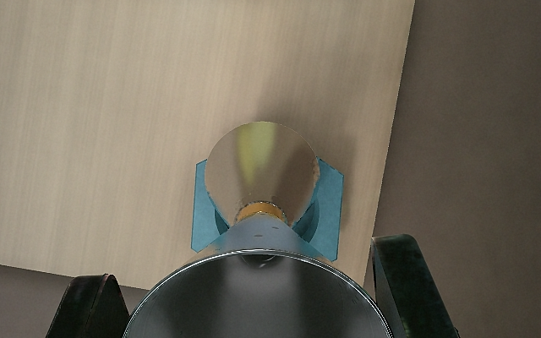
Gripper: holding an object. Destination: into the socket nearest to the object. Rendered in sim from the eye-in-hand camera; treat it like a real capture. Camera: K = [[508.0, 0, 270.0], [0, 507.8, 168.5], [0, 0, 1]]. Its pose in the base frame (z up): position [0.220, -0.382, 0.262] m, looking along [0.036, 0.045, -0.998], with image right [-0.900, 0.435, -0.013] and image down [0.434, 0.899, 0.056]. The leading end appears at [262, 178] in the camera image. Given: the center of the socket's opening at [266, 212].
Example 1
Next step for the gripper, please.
Tilt the object's tail end 13° toward the top of the picture, pivoting on its leading end. Move the object 1.4 mm to the right and 16.2 mm toward the bottom of the picture. Then push it straight in.
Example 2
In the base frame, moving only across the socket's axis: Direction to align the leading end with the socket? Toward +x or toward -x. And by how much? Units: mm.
5.8 mm +x
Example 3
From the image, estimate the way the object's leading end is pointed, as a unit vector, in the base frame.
[-0.08, -0.21, -0.98]
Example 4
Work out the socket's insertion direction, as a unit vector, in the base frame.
[0.00, 0.00, -1.00]
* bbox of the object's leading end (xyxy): [204, 121, 319, 231]
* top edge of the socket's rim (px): [266, 159]
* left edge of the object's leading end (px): [204, 178]
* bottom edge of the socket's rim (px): [266, 263]
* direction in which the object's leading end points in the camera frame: [-0.01, -0.27, 0.96]
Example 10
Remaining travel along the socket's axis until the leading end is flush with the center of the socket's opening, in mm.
Can't tell exactly when looking along the axis: about 6 to 29 mm. A look from the side would settle it.
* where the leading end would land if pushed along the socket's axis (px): [263, 174]
